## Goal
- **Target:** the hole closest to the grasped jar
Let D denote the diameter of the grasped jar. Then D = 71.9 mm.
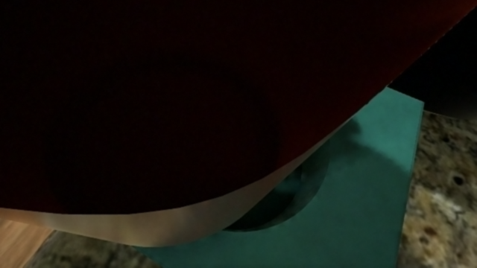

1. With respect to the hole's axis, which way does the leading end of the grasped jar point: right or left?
left

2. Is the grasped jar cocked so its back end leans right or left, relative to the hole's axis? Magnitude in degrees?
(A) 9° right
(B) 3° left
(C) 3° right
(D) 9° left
A

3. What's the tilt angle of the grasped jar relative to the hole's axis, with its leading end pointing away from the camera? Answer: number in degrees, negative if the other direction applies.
-5
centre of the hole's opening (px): (240, 132)
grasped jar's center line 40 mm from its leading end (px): (161, 16)
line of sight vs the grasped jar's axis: 32°
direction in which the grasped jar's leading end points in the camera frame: [-0.18, 0.52, 0.84]
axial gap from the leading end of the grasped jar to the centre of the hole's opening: 9.1 mm
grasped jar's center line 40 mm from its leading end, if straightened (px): (122, 31)
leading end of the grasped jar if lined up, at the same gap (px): (241, 121)
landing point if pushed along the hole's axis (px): (182, 140)
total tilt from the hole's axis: 11°
